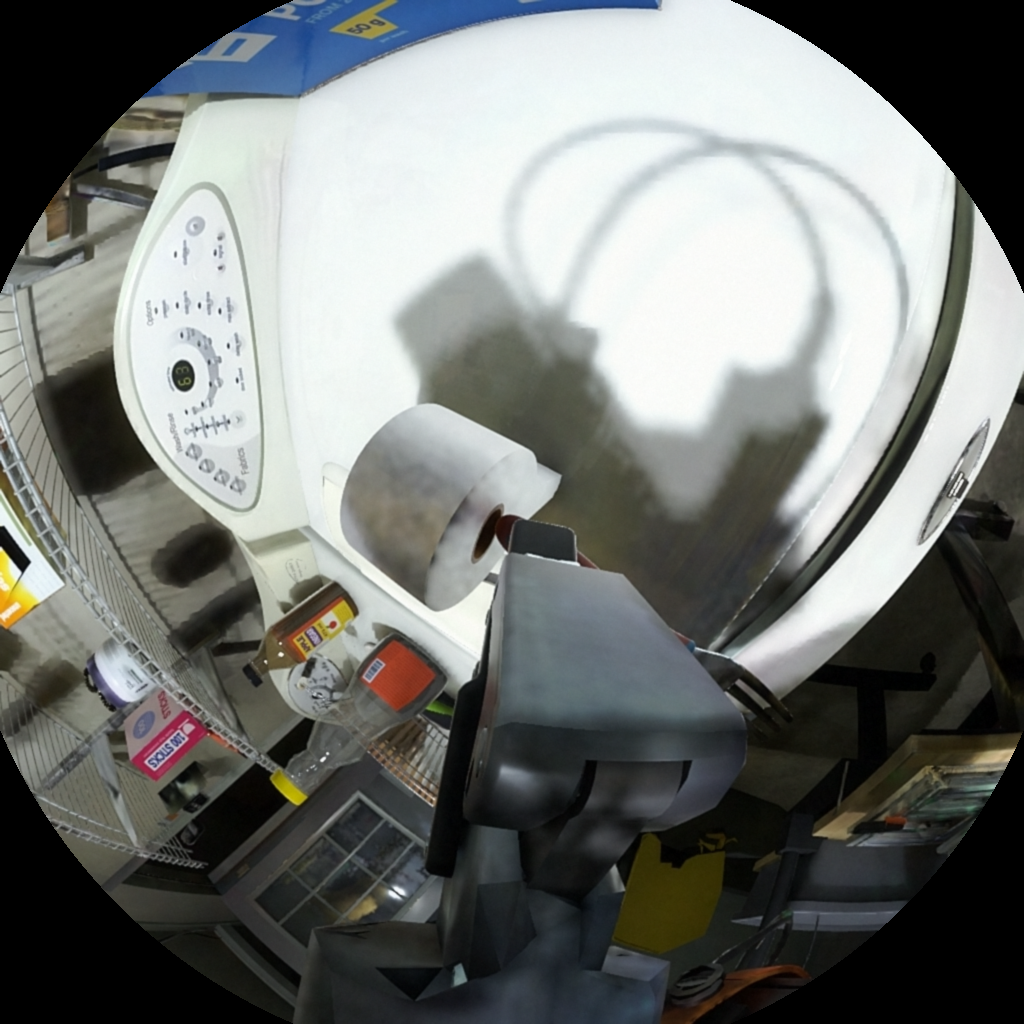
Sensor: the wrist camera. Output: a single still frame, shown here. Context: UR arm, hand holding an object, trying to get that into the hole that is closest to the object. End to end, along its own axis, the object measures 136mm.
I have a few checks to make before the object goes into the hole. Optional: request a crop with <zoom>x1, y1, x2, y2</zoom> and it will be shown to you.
<zoom>420, 480, 560, 620</zoom>
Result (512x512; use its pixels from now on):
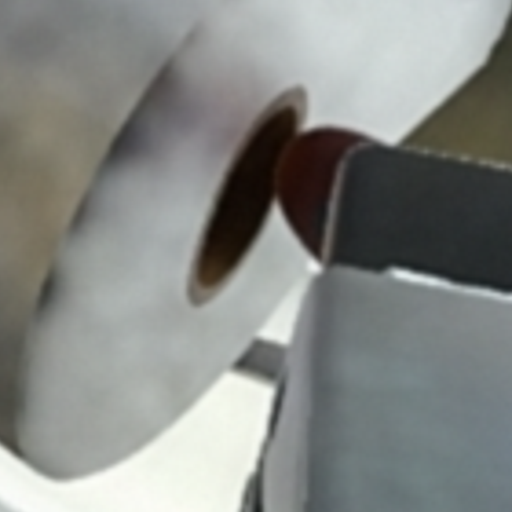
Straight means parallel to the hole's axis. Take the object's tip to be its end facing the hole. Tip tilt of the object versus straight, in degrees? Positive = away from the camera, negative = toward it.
+5°
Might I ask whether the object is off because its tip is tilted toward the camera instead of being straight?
No
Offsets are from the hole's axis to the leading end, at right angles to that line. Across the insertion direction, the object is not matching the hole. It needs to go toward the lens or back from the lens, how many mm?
Back from the lens, 2.8 mm.
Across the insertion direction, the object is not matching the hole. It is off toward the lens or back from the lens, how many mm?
Toward the lens, 2.8 mm.
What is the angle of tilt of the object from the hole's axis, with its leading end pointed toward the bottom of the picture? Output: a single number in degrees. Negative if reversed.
-5
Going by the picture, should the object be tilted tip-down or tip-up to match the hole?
tip-down
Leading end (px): (284, 153)
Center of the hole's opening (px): (247, 200)
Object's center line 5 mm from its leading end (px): (318, 179)
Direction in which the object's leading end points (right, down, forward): [-0.75, -0.54, 0.37]
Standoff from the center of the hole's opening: 0.0017 m
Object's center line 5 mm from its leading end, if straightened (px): (322, 176)
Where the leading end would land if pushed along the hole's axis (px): (271, 145)
